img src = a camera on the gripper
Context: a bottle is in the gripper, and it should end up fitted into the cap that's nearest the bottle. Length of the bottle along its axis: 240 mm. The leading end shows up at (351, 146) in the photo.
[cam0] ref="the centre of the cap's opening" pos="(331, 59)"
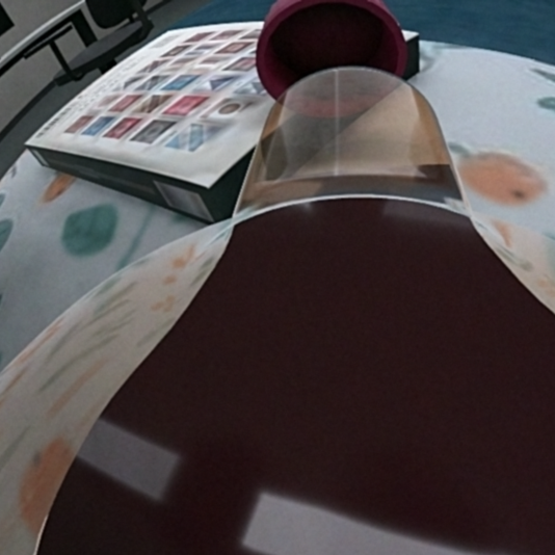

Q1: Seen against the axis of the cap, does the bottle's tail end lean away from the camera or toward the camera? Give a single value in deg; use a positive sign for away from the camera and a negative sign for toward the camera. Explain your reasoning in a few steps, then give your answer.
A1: If it were straight, the bottle would be seen about 36° from end-on
It's seen about 30° from end-on
Its tail end leans 36 - 30 = 6° toward the camera, so its leading end points away from the camera
Answer: -6
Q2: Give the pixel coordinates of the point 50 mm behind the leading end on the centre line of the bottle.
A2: (365, 541)
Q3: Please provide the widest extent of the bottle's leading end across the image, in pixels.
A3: 179 px
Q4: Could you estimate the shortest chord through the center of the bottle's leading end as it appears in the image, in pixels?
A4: 144 px
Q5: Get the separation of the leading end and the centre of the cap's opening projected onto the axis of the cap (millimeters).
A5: 34.2 mm
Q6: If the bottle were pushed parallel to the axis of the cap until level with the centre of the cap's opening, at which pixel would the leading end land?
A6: (333, 59)
